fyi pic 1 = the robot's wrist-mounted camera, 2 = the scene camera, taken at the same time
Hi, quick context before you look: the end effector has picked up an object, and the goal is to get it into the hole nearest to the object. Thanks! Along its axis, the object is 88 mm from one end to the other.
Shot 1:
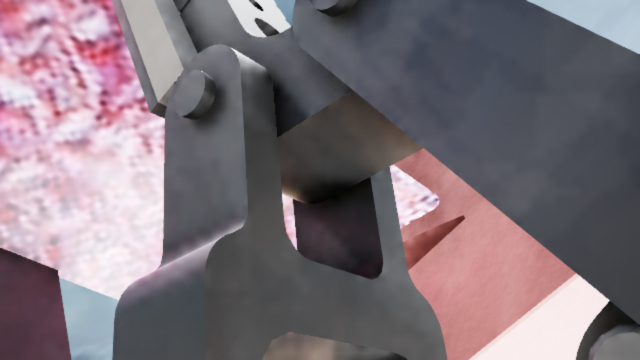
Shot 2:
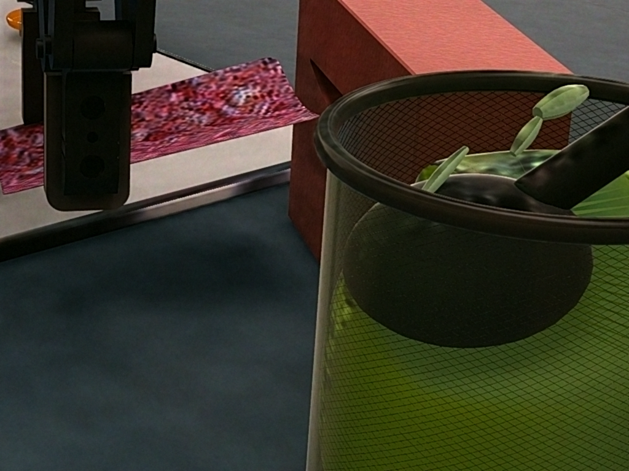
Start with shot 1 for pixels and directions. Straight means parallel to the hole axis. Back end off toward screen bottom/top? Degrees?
Toward screen top, 9°
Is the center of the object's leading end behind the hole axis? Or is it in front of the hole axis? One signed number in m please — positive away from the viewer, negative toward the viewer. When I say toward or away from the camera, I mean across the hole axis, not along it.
-0.003
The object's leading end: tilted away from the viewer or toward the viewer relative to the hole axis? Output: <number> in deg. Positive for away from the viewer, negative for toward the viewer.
-10
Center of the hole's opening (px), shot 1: (367, 286)
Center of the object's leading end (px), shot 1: (351, 275)
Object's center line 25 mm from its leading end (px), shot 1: (264, 230)
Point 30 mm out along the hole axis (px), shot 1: (275, 259)
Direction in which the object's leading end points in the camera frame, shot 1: [0.73, 0.44, 0.52]
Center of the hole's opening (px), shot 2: (335, 102)
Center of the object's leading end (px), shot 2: (299, 94)
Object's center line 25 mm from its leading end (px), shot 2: (215, 115)
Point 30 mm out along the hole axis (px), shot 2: (233, 105)
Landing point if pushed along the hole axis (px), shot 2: (332, 93)
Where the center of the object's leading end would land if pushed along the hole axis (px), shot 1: (379, 284)
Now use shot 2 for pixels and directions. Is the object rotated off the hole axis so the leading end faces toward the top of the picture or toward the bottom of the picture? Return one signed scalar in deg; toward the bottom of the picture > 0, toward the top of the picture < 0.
-12
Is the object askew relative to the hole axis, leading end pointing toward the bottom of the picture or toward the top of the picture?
Up
